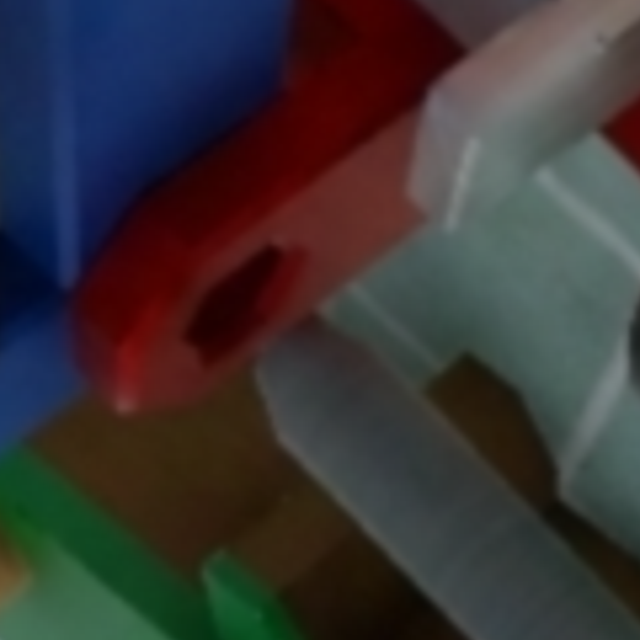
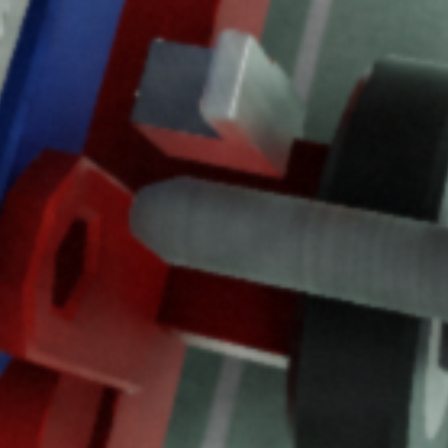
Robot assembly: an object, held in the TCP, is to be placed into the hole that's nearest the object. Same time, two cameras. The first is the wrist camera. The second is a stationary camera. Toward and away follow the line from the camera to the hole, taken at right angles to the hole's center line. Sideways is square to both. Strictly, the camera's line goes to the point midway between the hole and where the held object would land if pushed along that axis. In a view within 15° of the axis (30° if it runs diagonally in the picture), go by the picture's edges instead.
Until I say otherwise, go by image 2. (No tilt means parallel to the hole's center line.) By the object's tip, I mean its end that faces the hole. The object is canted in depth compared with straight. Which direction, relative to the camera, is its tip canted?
Away from the camera
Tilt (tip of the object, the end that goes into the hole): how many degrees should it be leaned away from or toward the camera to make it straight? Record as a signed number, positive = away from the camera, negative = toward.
-2°
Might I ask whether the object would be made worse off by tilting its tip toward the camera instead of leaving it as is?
No
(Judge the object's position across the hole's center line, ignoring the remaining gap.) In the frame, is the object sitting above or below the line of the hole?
Above
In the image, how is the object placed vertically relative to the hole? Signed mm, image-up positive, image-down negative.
+5.9 mm
